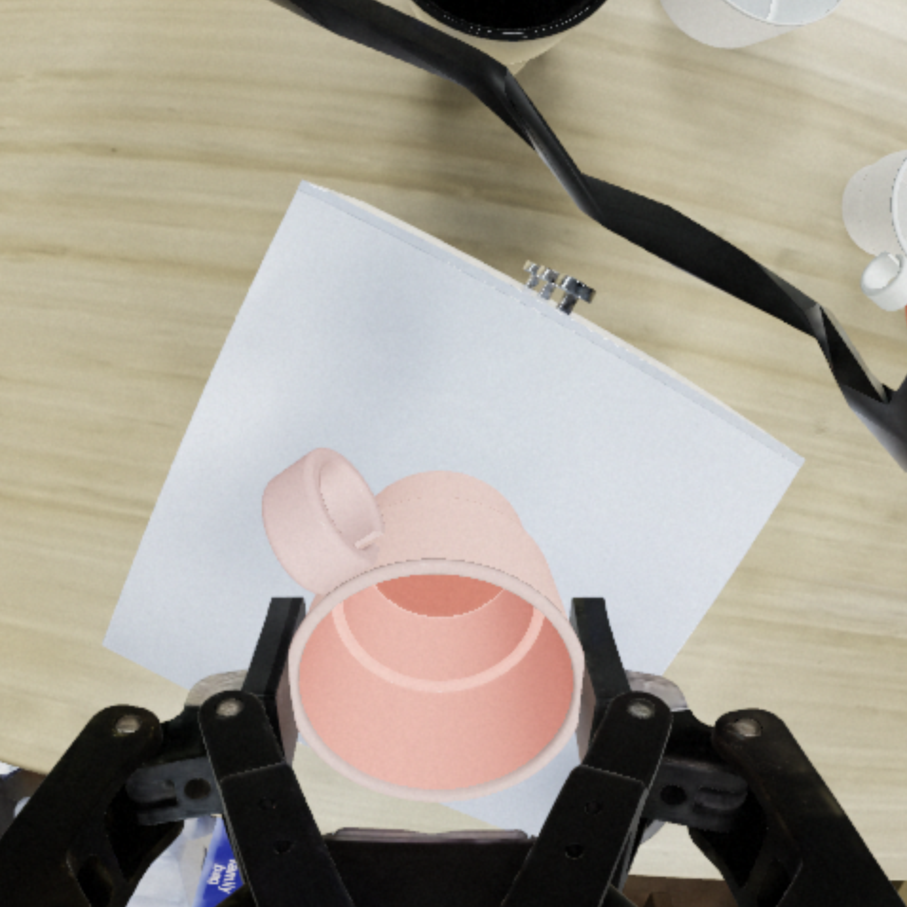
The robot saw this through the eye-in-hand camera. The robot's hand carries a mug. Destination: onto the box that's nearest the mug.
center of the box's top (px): (436, 561)
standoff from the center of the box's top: 16 mm
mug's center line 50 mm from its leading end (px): (436, 651)
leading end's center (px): (439, 547)
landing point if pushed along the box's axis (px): (440, 527)
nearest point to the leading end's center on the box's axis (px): (436, 583)
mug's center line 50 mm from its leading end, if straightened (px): (437, 633)
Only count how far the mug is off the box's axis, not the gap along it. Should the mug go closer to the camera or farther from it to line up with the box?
Farther
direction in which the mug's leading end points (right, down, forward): [0.05, -0.41, 0.91]
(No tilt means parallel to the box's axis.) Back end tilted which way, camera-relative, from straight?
Away from the camera.
